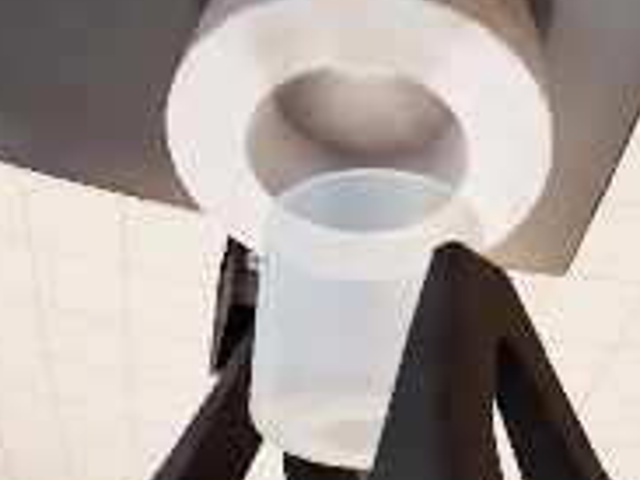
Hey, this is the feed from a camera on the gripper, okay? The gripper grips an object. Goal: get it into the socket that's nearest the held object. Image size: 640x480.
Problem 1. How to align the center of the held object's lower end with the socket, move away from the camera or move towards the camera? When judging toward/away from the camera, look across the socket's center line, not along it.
towards

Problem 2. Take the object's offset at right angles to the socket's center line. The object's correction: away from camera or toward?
Toward the camera.

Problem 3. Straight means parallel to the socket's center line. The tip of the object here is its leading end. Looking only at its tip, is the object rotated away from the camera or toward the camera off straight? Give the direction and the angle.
Toward the camera, 10°

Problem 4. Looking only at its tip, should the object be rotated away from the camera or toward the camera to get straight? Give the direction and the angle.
Away from the camera, 10°

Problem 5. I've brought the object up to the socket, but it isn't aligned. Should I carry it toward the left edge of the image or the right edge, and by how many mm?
The left edge, 4 mm

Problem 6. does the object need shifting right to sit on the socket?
no
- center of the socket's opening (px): (356, 155)
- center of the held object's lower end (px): (373, 234)
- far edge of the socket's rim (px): (348, 232)
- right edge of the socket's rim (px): (468, 167)
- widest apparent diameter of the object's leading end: 220 px
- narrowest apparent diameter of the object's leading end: 120 px
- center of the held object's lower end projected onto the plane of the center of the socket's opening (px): (379, 174)
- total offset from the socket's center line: 6 mm
